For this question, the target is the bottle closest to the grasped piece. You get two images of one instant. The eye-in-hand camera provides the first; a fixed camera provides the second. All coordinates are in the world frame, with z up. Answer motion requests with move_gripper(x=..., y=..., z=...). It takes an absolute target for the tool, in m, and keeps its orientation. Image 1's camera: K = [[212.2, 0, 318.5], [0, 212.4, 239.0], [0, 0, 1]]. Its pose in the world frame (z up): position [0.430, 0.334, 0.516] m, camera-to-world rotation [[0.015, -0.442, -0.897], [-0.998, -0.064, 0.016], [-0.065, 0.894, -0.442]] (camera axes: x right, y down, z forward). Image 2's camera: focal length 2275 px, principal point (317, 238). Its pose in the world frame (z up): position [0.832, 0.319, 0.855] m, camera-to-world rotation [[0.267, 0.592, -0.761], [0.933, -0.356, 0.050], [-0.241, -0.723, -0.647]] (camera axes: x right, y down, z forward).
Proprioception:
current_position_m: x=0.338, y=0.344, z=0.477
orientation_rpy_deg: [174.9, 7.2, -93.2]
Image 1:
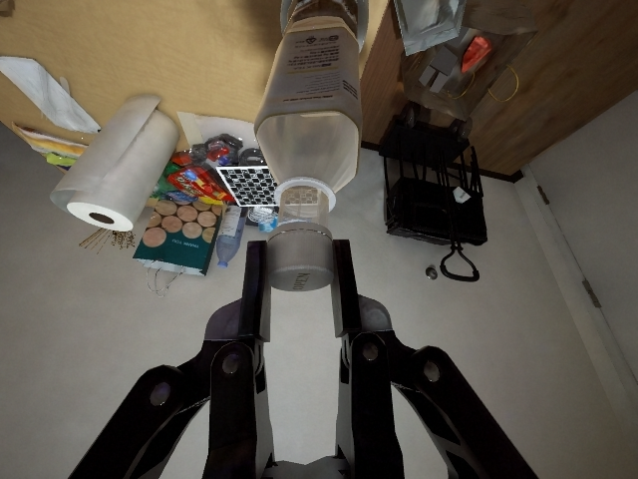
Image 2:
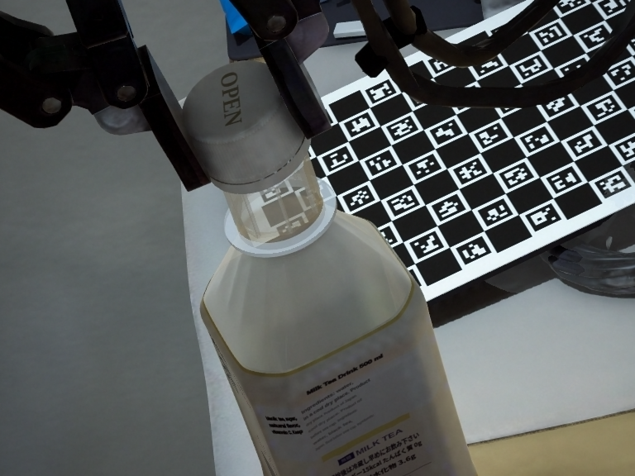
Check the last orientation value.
[174.9, 7.2, -93.2]

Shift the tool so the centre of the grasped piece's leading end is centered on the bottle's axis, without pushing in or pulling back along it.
move_gripper(x=0.338, y=0.344, z=0.477)

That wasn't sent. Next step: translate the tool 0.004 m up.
move_gripper(x=0.338, y=0.344, z=0.481)
